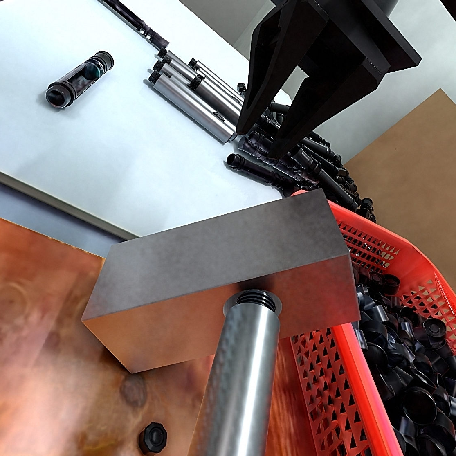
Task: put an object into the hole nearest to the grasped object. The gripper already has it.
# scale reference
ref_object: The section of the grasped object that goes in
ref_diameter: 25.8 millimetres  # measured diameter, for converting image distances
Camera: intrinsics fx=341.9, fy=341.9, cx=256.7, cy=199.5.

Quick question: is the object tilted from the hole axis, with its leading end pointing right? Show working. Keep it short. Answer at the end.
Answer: Leading end at (256, 301)
50 mm back along its center line: (235, 407)
If it were straight, that would be at (266, 409)
The difference has a component of 30.4 px left
At about 2.67 px/mm, that's 30.4 / 2.67 = 11.4 mm
Its back end leans asin(11.4 / 50) = 13° that way, so its leading end points right
=> Yes

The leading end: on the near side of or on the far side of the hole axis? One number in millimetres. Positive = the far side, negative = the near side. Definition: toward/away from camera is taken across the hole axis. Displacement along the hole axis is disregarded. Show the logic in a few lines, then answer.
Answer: Leading end at (256, 301), hole at (252, 309)
Gap along the axis ≈ 4.7 mm
Pushed straight in, it lands at (256, 294)
Its miss has a component of 14.5 px to the near side
Scale that way ≈ 1.27 px/mm
Offset = 14.5 / 1.27 = 11.4 mm
=> -11.4

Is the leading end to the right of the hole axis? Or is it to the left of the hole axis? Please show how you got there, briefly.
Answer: Leading end at (256, 301), hole at (252, 309)
Gap along the axis ≈ 4.7 mm
Pushed straight in, it lands at (256, 294)
Its miss has a component of 4.5 px right
Scale that way ≈ 1.94 px/mm
Offset = 4.5 / 1.94 = 2.3 mm
=> Right

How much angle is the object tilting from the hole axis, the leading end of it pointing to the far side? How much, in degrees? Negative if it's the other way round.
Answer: 1

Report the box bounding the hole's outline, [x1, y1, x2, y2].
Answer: [223, 289, 282, 327]

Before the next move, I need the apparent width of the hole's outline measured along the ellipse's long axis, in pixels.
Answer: 59

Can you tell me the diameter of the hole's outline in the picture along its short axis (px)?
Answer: 38

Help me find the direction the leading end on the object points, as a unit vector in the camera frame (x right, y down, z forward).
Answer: [0.15, -0.55, 0.82]

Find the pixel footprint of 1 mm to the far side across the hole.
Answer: 1.2
